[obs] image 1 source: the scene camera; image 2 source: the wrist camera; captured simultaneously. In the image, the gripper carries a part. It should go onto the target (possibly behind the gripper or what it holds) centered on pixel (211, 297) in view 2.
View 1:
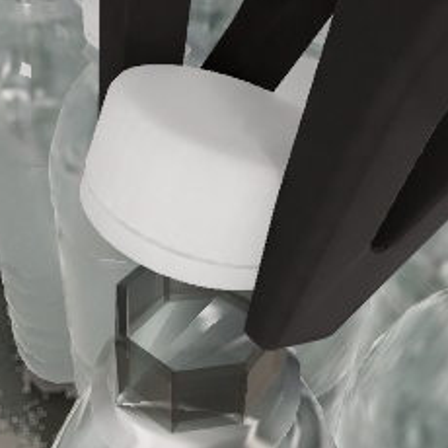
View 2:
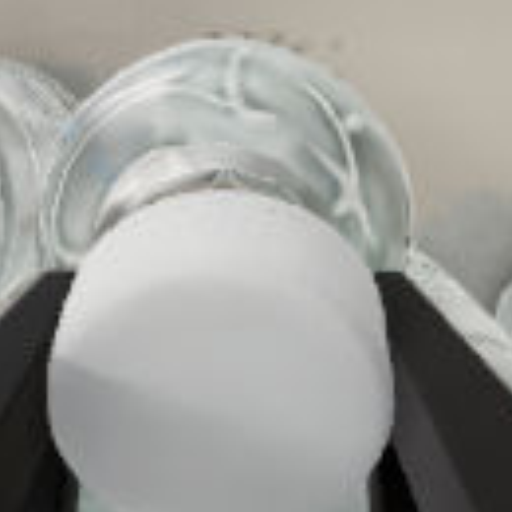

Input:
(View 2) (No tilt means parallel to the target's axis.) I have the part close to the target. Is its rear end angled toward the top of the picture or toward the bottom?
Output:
Bottom
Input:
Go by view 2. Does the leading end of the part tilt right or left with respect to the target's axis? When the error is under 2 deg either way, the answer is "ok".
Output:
ok
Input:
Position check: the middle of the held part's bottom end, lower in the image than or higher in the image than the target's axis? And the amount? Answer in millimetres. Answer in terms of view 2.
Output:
0 mm
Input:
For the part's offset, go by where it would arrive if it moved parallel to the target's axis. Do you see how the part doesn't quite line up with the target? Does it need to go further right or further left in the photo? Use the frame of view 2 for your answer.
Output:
It needs to go further left.
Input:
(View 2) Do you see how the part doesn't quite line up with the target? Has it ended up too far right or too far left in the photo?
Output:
It's ended up too far right.
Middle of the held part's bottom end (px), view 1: (198, 214)
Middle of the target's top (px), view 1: (201, 302)
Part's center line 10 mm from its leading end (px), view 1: (224, 142)
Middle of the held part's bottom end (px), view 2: (225, 329)
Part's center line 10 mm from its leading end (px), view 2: (219, 390)
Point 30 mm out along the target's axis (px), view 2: (196, 364)
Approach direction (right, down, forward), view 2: [0.04, 0.11, 0.99]
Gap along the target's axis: 14 mm
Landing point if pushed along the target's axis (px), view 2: (228, 302)
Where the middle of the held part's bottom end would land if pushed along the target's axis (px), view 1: (196, 292)
